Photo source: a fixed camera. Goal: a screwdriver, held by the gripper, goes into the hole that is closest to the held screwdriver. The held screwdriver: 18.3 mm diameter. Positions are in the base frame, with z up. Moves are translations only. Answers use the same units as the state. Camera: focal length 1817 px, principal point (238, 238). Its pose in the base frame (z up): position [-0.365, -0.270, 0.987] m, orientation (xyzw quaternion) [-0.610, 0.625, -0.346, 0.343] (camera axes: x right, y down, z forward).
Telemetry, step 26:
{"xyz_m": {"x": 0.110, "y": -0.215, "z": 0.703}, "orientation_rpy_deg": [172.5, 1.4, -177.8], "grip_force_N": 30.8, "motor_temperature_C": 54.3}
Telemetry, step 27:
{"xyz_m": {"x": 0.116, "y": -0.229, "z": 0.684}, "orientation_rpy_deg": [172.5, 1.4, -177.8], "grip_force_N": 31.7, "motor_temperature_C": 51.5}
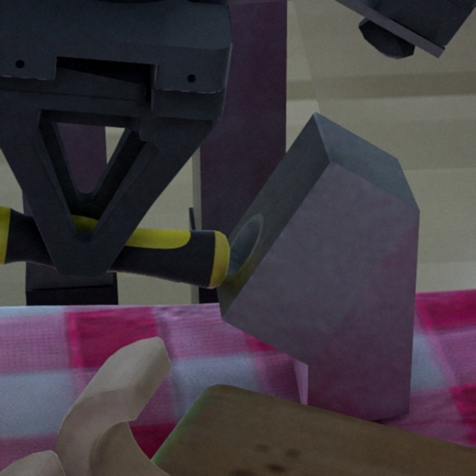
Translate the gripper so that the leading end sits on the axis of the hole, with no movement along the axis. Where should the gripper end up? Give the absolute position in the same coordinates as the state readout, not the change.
{"x": 0.119, "y": -0.232, "z": 0.688}

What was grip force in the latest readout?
31.7 N

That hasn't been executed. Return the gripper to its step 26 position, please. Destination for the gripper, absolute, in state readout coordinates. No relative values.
{"x": 0.110, "y": -0.215, "z": 0.703}
